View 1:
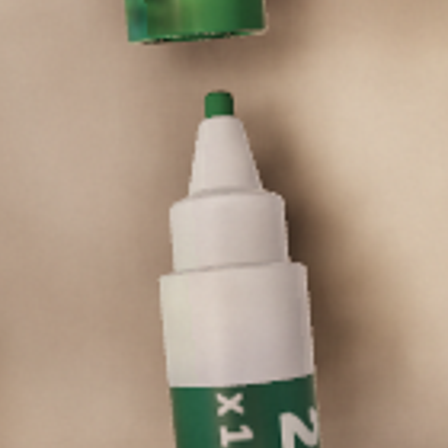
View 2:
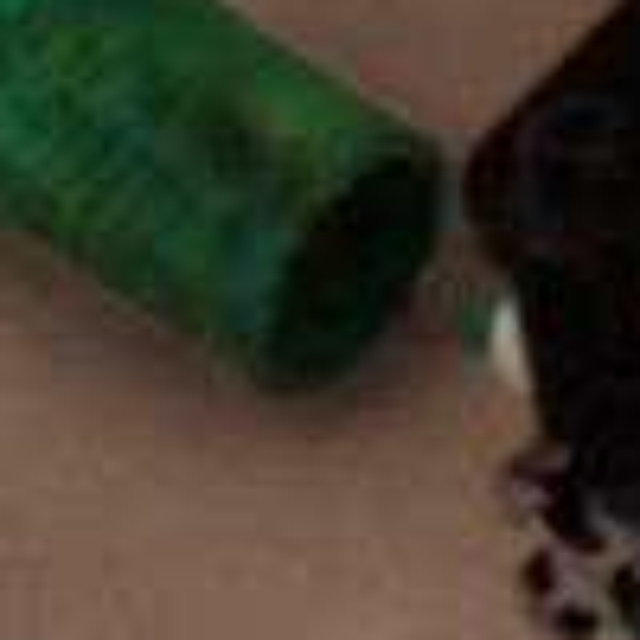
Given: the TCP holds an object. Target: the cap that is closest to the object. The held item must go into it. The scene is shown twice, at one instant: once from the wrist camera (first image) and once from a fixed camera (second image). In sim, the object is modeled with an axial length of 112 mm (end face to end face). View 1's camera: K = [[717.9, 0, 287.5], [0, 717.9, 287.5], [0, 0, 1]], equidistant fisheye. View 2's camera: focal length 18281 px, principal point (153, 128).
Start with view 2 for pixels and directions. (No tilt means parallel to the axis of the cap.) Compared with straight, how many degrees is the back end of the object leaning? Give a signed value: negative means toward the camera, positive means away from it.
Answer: -16°

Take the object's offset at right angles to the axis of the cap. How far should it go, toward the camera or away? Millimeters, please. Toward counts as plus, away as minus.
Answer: +1 mm

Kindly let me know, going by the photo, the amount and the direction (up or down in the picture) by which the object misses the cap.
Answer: Up, 1 mm

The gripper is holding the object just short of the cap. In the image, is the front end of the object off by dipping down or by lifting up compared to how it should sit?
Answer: down

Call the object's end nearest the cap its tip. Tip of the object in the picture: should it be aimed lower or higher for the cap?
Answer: higher
